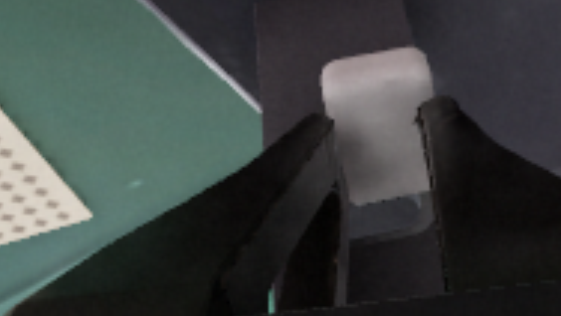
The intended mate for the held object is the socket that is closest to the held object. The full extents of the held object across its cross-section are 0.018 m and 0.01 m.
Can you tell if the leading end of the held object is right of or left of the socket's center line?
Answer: right
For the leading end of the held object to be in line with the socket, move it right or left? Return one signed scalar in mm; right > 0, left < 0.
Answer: -6.9
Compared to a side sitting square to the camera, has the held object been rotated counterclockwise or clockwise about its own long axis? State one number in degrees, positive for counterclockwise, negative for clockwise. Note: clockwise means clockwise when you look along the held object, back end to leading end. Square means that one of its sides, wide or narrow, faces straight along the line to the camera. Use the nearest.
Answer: 1
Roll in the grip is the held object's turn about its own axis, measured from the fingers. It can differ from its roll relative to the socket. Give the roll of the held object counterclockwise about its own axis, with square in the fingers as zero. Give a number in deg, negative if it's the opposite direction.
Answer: 7
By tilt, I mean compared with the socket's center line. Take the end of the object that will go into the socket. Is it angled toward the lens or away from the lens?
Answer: Toward the lens
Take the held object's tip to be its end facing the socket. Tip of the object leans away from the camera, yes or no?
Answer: No
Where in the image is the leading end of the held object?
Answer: (393, 186)
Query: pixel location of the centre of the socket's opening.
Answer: (357, 202)
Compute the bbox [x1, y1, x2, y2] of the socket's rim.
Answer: [296, 162, 420, 245]
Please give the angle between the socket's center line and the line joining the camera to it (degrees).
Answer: 33°
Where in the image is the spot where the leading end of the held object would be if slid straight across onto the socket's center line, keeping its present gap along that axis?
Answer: (356, 195)
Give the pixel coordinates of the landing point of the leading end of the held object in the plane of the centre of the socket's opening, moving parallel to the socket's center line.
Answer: (395, 193)
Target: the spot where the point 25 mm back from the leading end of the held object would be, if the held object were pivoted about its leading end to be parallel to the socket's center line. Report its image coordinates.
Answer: (375, 99)
